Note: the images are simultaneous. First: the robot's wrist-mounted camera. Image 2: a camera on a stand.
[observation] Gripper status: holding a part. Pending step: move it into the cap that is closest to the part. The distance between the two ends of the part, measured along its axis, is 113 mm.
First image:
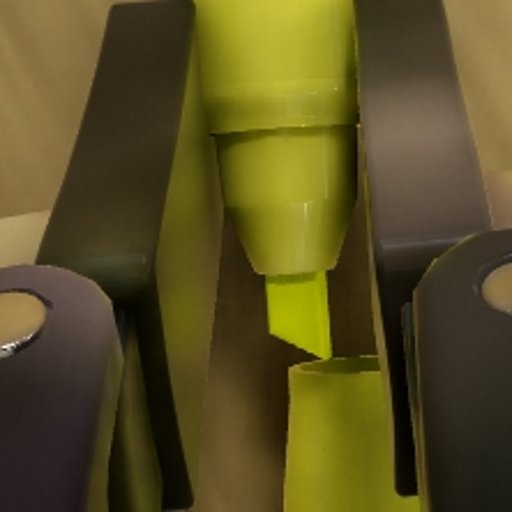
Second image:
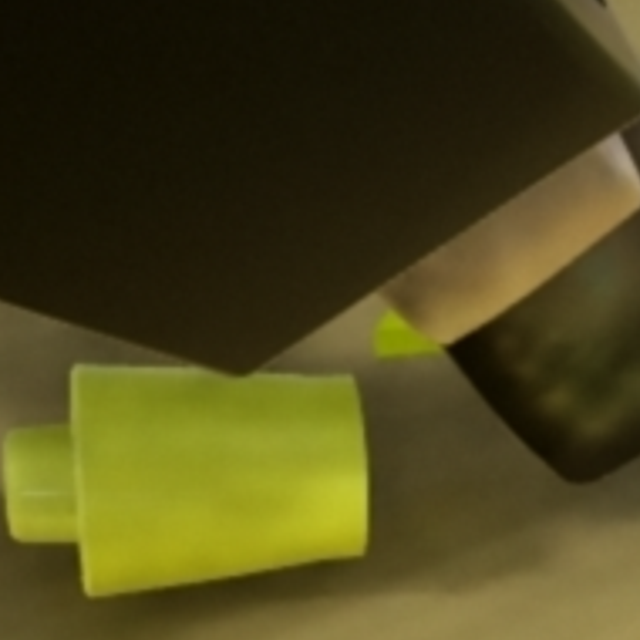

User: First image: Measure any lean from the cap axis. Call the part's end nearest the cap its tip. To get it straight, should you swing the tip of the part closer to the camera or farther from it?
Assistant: closer

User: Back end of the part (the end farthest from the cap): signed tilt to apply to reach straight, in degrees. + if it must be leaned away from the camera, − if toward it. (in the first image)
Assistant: 3°

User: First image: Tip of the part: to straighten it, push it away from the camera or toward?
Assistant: Toward

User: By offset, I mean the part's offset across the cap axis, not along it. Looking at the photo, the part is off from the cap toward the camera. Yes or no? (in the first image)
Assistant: Yes

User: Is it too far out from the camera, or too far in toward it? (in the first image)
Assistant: Too far in toward the camera, 9.6 mm.

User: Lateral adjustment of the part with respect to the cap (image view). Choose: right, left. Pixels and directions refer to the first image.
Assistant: Right

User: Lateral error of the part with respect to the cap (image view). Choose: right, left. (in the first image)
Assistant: Left

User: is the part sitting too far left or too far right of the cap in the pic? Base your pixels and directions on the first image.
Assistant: too far left
